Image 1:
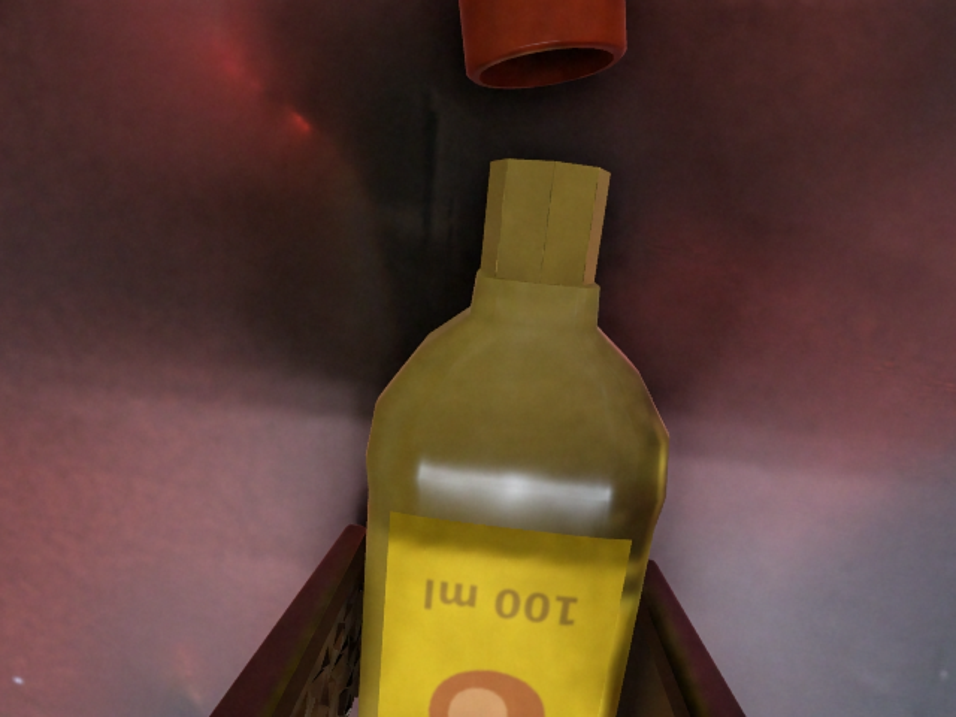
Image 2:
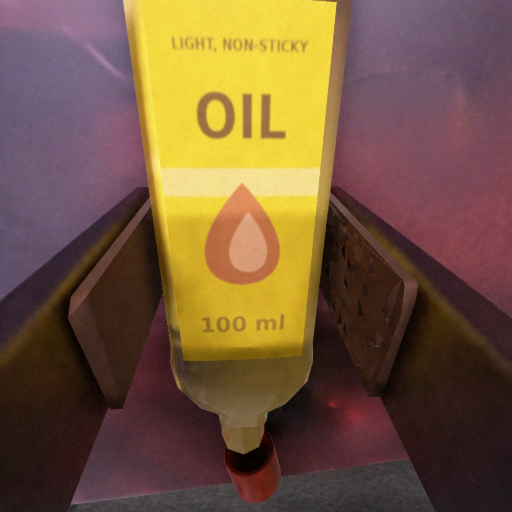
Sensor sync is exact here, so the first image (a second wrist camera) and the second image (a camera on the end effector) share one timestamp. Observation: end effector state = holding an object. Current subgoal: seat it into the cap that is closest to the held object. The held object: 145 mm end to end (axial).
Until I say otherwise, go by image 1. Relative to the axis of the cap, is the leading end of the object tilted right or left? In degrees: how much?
12° right

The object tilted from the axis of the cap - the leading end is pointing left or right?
Right

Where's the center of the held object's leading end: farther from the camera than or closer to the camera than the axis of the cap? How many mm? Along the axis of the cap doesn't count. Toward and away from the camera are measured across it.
1.5 mm closer
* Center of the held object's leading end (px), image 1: x=550, y=167
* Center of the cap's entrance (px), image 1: x=545, y=69
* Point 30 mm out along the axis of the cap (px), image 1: x=561, y=298
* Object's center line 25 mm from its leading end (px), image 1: x=527, y=349
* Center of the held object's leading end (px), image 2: x=243, y=432
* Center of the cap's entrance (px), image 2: x=248, y=448
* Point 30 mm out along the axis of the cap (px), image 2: x=231, y=396
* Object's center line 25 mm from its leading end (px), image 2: x=242, y=384
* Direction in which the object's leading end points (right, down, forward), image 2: [-0.01, 0.91, 0.42]
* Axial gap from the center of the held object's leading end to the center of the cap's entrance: 12.1 mm
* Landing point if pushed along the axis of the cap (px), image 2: x=249, y=452
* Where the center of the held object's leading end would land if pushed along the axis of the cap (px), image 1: x=543, y=67
